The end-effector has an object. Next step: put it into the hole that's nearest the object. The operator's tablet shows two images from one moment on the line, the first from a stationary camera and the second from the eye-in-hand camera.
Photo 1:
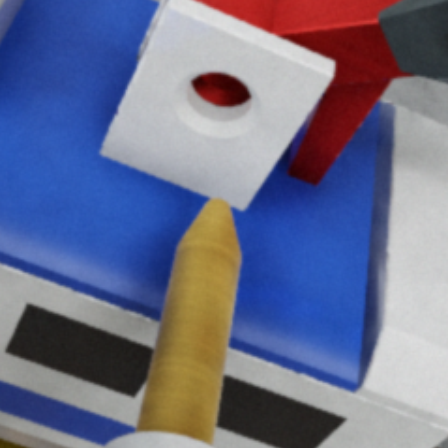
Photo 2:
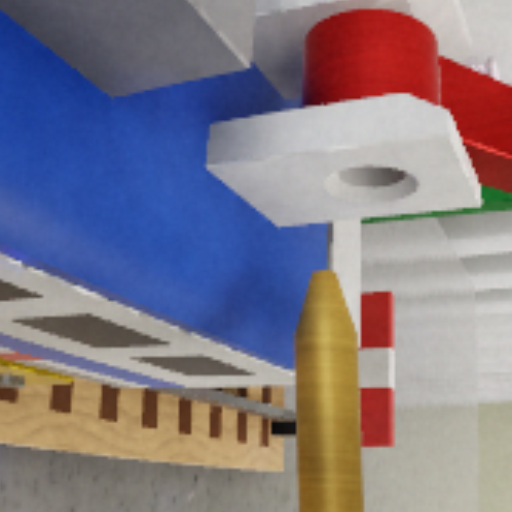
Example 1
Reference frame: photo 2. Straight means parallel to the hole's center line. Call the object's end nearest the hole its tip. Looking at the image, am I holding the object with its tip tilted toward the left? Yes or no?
Yes
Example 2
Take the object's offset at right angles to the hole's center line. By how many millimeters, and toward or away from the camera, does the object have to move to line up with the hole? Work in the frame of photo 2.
7.3 mm toward the camera.
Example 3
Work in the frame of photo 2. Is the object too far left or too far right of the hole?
left
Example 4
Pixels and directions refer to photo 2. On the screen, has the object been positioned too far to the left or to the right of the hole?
It has been positioned too far to the left.
